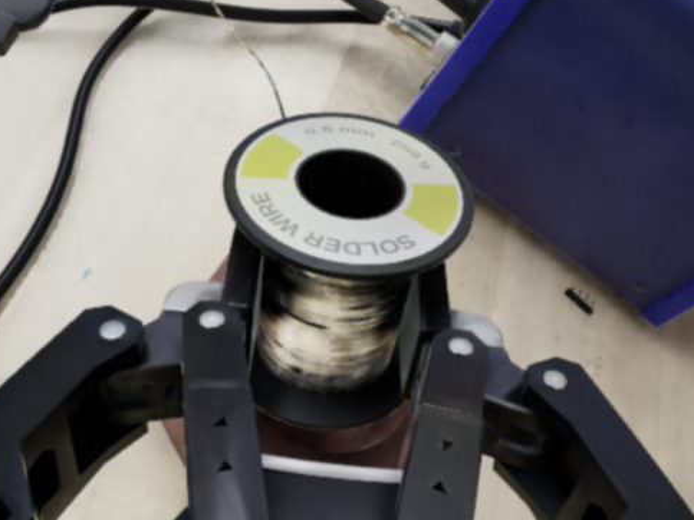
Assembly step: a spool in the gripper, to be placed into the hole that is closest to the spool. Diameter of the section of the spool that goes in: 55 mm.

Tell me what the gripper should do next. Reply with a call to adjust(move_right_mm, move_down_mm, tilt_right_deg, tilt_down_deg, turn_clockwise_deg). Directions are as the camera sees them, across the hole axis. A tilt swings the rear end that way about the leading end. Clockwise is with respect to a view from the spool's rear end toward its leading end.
adjust(5.8, -1.9, 14, 17, 0)
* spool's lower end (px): [323, 343]
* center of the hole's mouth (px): [329, 354]
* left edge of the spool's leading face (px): [219, 342]
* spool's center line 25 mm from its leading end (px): [334, 277]
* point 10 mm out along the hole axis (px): [342, 342]
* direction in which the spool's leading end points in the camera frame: [-0.15, 0.68, 0.71]
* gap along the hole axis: 0.0111 m
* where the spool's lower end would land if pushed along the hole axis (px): [309, 358]
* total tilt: 22 degrees
